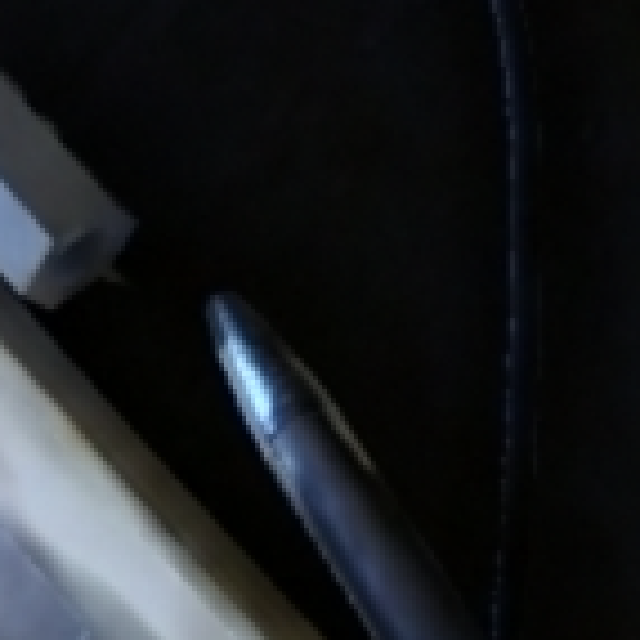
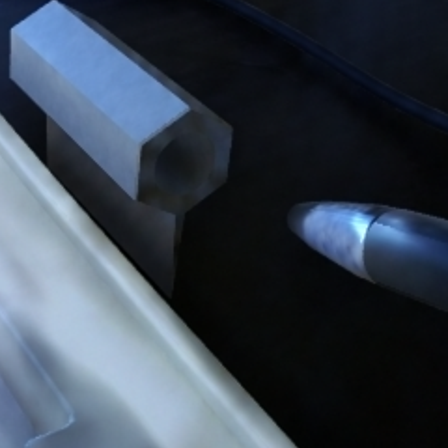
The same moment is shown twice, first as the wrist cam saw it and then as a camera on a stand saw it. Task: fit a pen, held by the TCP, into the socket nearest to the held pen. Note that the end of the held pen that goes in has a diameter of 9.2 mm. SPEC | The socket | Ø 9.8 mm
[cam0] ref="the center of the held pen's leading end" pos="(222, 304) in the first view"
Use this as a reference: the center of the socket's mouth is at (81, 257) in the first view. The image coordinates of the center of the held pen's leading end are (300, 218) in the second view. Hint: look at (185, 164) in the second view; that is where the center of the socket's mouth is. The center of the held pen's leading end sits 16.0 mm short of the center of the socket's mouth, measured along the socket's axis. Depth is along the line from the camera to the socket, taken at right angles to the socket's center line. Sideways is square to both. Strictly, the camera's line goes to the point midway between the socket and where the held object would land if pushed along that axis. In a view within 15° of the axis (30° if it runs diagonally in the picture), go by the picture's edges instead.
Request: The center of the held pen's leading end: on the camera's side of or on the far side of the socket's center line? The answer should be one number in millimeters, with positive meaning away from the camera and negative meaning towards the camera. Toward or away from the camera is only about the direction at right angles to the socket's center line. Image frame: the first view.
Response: 0.7

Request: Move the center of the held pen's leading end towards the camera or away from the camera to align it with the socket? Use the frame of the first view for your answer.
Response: towards

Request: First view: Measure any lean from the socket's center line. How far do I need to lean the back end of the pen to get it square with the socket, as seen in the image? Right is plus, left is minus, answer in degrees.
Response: 9°

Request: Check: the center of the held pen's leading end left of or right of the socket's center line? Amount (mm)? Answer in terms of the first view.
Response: right, 8.5 mm

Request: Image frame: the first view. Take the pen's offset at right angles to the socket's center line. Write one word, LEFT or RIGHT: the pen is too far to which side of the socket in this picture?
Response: RIGHT

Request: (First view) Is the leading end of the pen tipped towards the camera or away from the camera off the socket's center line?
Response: away

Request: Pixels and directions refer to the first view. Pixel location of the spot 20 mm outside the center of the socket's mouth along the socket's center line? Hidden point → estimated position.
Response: (188, 379)

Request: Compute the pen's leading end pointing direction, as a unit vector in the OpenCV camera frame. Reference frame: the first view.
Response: [-0.53, -0.74, 0.41]

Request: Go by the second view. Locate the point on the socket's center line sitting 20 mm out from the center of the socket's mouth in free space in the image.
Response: (267, 236)

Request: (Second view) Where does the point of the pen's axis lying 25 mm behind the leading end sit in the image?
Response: (412, 254)

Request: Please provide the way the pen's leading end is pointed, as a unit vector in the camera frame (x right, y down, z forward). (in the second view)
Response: [-0.42, -0.10, 0.90]

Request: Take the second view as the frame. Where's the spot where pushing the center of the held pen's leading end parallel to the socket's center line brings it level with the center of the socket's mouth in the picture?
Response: (234, 164)

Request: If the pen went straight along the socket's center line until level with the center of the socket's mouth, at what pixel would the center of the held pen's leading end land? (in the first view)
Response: (136, 210)

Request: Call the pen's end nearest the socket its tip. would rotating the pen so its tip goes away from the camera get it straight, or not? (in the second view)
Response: no

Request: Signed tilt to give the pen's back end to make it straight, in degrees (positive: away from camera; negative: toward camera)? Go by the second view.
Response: +20°

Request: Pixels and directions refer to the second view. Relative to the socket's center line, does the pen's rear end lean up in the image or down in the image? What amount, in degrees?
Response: up, 11°

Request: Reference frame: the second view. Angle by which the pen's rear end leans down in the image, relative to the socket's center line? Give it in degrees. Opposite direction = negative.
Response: -11

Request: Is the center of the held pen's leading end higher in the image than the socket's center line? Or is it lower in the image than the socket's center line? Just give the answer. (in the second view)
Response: higher

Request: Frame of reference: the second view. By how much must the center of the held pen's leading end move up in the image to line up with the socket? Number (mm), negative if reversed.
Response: -4.5
